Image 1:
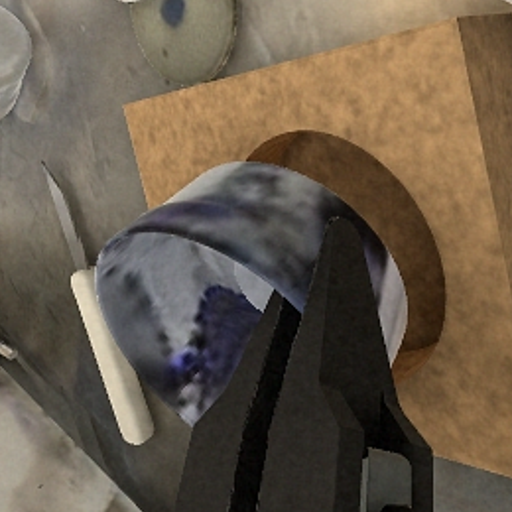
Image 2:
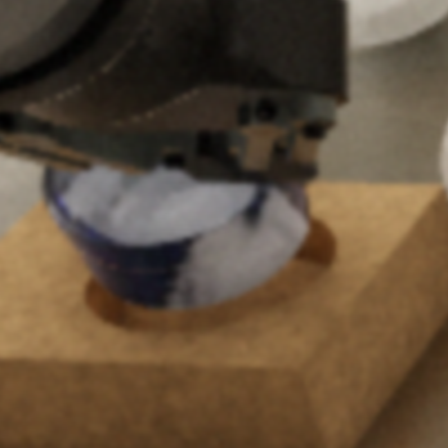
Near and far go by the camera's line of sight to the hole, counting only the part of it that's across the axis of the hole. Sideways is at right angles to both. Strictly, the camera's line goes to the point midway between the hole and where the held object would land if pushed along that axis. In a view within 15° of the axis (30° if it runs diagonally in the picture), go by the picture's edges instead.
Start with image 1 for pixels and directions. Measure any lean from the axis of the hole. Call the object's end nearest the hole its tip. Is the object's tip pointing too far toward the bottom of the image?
No

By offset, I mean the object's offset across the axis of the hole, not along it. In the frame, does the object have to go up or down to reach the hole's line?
It has to go down in the frame.
